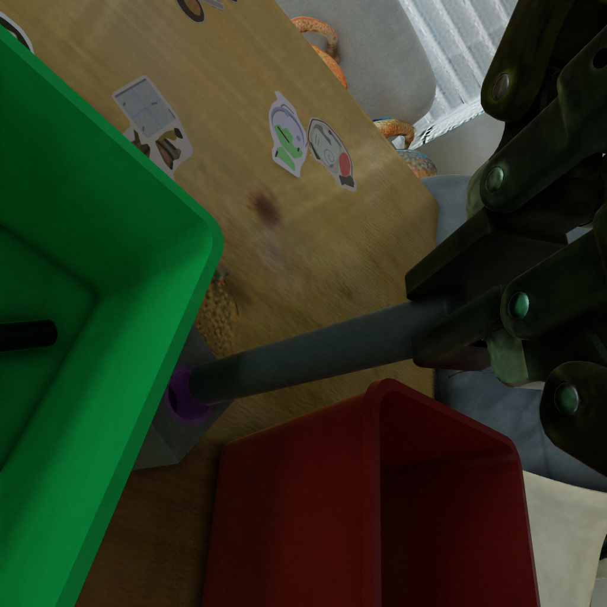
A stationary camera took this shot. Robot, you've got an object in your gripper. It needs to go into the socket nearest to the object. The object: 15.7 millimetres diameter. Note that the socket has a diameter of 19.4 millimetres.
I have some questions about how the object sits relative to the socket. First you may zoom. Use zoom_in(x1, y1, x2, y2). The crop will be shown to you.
zoom_in(100, 320, 320, 540)
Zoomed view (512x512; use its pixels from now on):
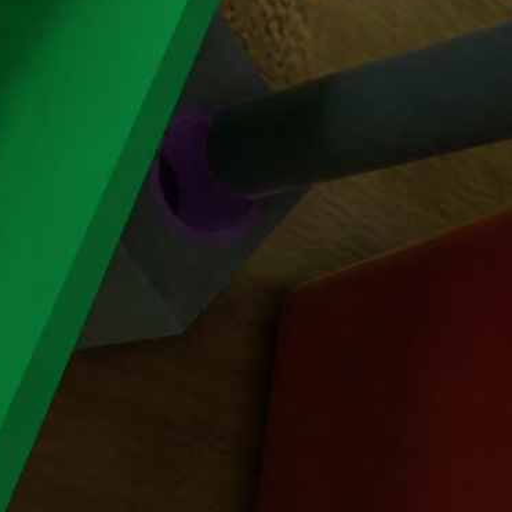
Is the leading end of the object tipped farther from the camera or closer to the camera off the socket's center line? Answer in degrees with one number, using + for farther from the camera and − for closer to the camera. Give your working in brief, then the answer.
If it were straight, the object would be seen about 39° from end-on
It's seen about 41° from end-on
Its tail end leans 41 - 39 = 2° farther from the camera, so its leading end points closer to the camera
=> -2
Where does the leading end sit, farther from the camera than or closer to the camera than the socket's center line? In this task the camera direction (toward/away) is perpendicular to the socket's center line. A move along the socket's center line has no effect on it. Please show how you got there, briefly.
Leading end at (238, 152), socket at (209, 173)
Gap along the axis ≈ 2.6 mm
Pushed straight in, it lands at (228, 154)
Its miss has a component of 22.6 px farther from the camera
Scale that way ≈ 4.92 px/mm
Offset = 22.6 / 4.92 = 4.6 mm
=> Farther
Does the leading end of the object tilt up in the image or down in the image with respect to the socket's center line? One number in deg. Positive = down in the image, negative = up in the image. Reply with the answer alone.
-1
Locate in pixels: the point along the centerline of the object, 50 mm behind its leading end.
(470, 89)
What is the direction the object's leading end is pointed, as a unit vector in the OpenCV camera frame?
[-0.76, 0.27, 0.59]
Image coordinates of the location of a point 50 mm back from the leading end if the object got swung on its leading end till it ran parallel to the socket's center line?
(462, 86)
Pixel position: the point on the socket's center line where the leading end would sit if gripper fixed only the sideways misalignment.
(219, 170)
